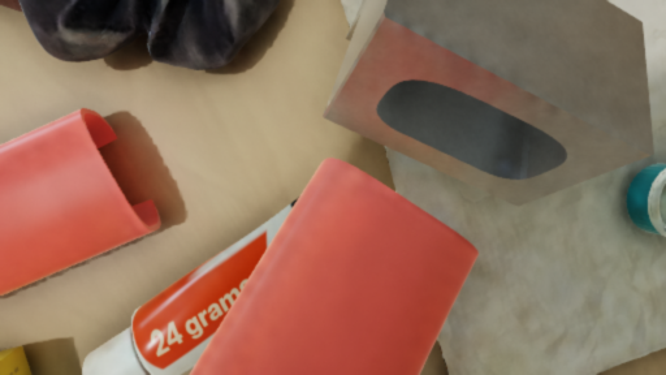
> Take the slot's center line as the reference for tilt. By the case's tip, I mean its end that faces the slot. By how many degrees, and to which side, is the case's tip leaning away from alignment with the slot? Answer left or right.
14 degrees, right
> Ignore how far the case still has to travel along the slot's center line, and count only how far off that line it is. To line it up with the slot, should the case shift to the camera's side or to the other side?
the camera's side
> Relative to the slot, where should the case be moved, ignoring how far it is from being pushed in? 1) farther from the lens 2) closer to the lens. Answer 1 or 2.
2
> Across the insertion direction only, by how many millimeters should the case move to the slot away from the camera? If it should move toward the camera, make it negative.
-10 mm
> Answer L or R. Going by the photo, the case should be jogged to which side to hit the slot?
R
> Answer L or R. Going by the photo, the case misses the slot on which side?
L
